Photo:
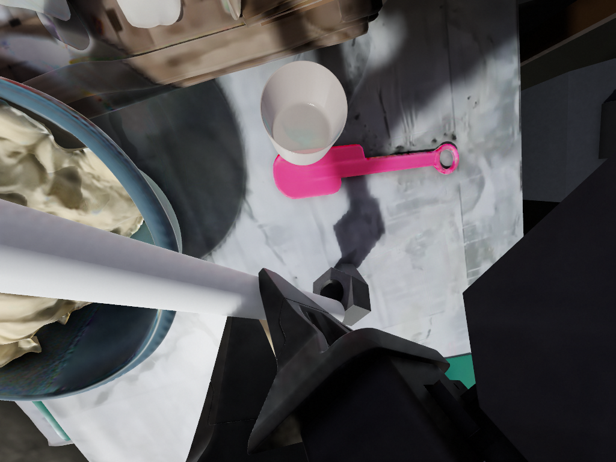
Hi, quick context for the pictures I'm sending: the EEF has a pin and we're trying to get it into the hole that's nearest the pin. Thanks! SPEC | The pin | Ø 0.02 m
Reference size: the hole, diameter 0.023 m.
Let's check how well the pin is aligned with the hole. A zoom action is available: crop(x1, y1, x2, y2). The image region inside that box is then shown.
crop(280, 240, 420, 380)
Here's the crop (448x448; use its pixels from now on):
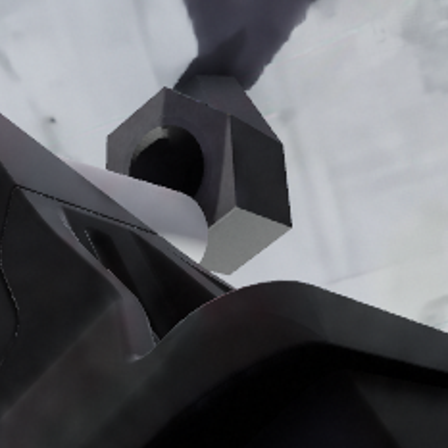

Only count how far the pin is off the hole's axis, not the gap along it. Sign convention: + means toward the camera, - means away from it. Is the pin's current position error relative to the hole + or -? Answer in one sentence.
The error is +.

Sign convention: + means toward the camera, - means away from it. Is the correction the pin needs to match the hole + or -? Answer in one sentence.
The correction is -.

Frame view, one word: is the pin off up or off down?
down

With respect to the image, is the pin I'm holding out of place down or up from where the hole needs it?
down
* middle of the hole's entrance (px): [165, 168]
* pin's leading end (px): [171, 233]
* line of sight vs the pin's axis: 29°
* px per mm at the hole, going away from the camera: 3.2
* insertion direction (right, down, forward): [0.60, 0.41, 0.69]
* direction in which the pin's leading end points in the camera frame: [0.58, 0.39, 0.72]

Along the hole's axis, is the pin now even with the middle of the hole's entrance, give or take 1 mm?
no
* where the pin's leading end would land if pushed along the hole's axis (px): [178, 235]
